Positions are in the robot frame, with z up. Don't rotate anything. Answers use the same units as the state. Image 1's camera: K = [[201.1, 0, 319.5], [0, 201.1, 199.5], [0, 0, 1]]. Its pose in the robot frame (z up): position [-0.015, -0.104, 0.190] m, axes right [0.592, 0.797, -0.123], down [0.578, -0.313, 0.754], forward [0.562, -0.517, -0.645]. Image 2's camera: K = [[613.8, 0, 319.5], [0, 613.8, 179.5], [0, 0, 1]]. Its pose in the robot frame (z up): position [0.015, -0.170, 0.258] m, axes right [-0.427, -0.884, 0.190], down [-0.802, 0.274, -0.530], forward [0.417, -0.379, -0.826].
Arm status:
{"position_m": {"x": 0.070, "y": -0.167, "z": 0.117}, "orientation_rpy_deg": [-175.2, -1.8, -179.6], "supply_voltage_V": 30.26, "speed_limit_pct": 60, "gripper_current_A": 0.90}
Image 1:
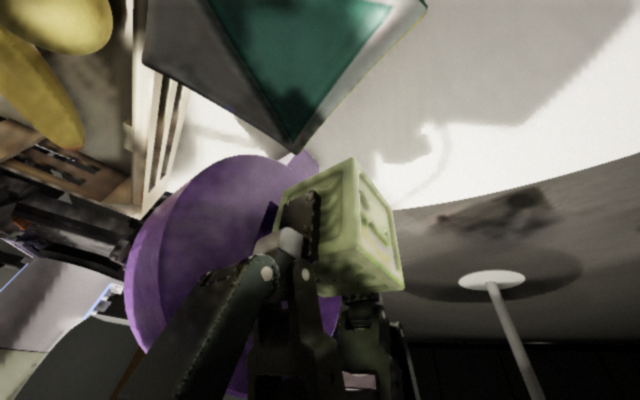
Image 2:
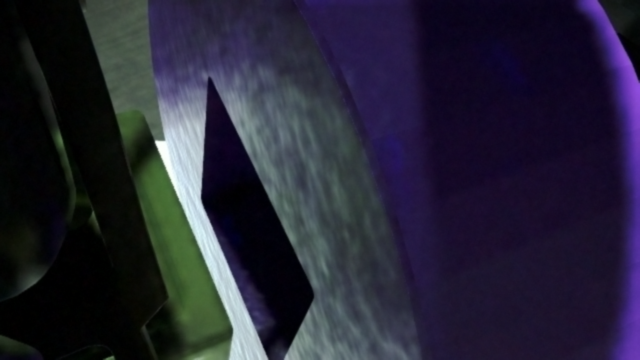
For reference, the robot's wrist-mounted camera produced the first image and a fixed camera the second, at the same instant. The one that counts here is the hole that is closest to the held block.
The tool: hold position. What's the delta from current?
{"x": 0.000, "y": 0.000, "z": 0.000}

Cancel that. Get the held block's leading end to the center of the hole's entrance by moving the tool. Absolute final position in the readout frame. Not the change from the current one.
{"x": 0.072, "y": -0.182, "z": 0.120}
